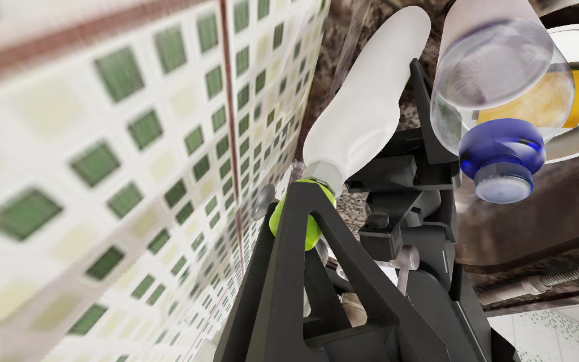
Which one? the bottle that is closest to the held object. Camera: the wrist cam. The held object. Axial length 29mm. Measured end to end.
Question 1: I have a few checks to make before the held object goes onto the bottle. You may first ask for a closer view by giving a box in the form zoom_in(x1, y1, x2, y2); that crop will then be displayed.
zoom_in(260, 150, 360, 250)
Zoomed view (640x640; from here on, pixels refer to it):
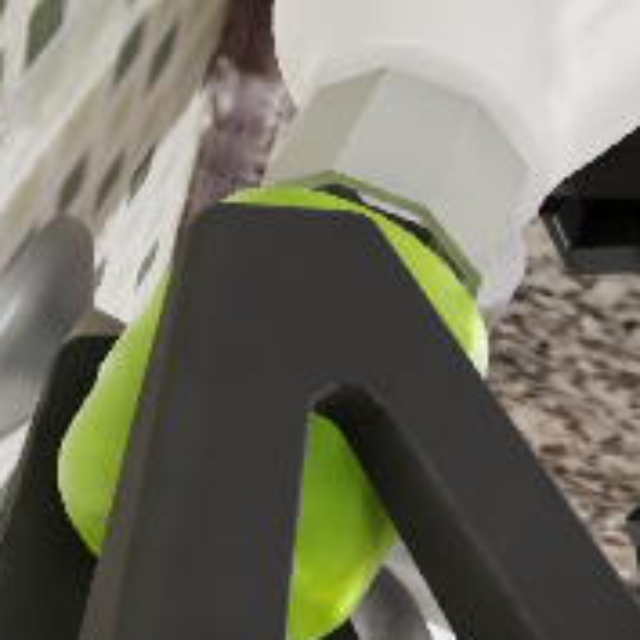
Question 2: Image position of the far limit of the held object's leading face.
[303, 374]
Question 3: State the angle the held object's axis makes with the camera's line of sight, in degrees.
55
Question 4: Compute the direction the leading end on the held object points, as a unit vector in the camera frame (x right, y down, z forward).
[0.49, -0.66, 0.57]
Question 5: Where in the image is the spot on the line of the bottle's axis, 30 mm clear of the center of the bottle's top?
[208, 560]
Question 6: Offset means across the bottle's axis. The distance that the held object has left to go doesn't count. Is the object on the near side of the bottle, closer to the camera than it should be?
No
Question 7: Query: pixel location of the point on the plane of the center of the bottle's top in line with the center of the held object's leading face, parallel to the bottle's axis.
[355, 272]
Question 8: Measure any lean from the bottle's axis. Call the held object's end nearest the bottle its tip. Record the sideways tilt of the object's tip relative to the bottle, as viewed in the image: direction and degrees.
Right, 4°
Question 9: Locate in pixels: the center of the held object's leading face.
[341, 299]
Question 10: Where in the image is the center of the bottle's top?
[361, 261]
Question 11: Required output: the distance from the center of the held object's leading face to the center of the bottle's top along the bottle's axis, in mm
3.1
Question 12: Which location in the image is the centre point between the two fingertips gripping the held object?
[199, 282]
